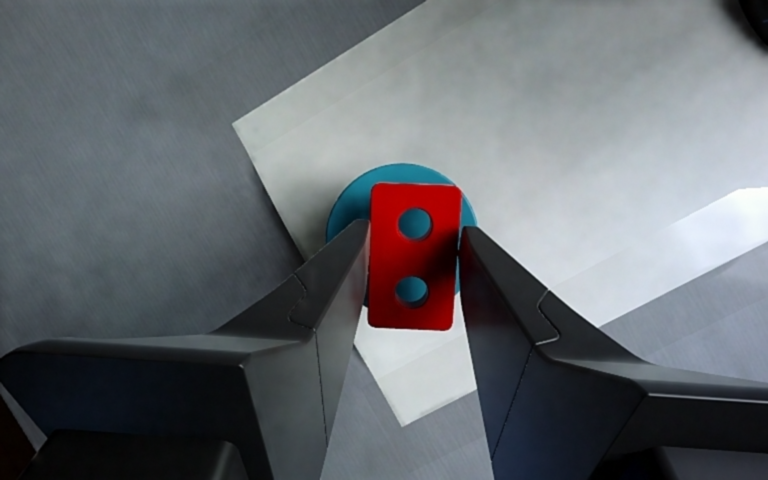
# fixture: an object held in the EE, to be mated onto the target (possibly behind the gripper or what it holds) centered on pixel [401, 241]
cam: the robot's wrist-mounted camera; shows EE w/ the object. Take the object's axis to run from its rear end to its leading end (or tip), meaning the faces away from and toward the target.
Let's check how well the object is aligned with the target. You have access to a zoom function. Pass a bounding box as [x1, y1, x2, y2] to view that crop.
[260, 110, 580, 430]
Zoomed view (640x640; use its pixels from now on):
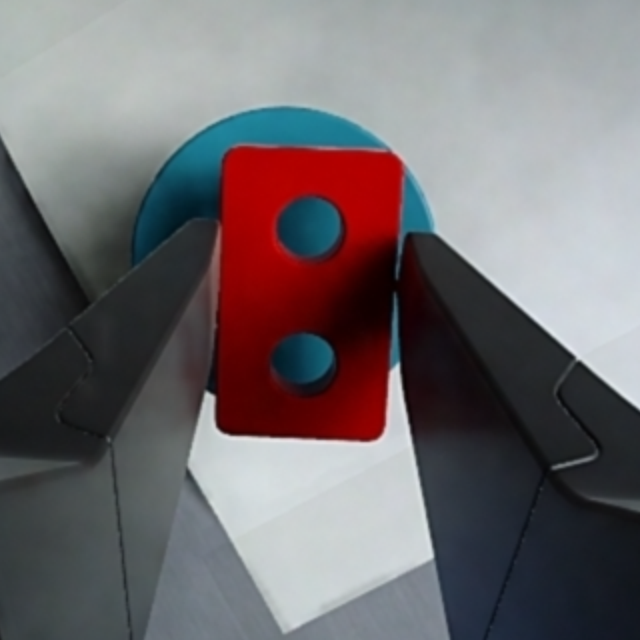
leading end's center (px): (304, 288)
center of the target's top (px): (282, 262)
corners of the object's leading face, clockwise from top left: (224, 143), (397, 149), (379, 425), (216, 418)
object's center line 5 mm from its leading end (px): (305, 296)
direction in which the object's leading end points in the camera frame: [0.03, -0.19, 0.98]
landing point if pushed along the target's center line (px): (303, 280)
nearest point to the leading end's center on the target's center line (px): (281, 269)
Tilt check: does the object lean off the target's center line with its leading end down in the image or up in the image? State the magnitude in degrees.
up, 6 deg
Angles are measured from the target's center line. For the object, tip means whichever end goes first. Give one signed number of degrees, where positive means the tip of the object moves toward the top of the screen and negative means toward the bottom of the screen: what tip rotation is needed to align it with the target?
-6
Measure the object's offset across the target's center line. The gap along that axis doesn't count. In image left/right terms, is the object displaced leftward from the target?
No
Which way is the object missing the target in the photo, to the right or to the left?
It's missing it to the right.
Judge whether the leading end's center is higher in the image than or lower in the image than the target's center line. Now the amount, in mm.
lower, 3 mm
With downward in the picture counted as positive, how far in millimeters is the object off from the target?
+3 mm
